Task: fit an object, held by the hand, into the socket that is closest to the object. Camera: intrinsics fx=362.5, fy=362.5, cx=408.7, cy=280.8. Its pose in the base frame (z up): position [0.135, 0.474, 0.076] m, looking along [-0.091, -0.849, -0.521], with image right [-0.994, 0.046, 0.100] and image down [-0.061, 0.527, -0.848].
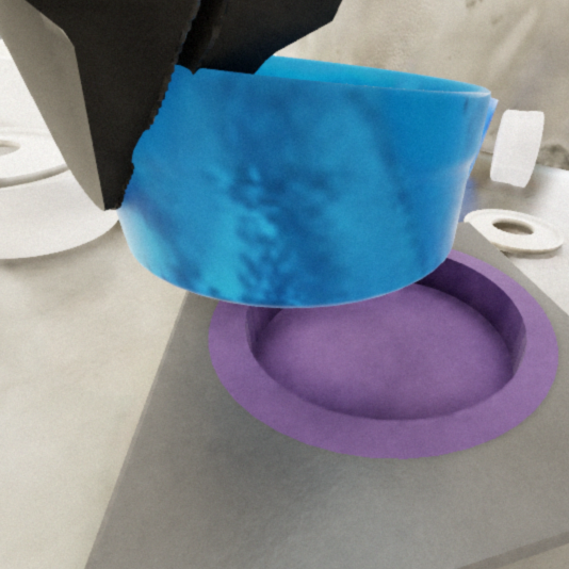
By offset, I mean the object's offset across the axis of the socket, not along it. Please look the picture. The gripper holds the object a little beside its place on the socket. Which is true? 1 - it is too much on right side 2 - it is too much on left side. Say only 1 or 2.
2

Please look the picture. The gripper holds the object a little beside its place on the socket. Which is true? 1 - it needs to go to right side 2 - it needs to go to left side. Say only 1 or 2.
1

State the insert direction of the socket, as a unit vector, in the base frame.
[0.00, 0.00, -1.00]

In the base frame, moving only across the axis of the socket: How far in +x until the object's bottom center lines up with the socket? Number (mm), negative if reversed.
-17.6

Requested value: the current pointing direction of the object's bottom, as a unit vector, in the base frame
[0.01, 0.00, -1.00]

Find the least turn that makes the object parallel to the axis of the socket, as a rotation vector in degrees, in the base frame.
[0, 1, 0]
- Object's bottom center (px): (308, 229)
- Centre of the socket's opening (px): (390, 306)
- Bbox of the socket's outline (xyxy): [244, 246, 526, 420]
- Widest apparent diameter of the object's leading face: 309 px
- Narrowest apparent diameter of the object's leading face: 130 px
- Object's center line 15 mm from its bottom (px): (305, 151)
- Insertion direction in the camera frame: [-0.10, 0.85, 0.52]
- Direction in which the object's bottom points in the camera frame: [-0.11, 0.85, 0.52]
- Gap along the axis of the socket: 17.5 mm
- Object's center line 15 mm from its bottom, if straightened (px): (304, 151)
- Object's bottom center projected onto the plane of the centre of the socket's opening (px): (312, 302)
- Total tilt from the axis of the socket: 1 deg
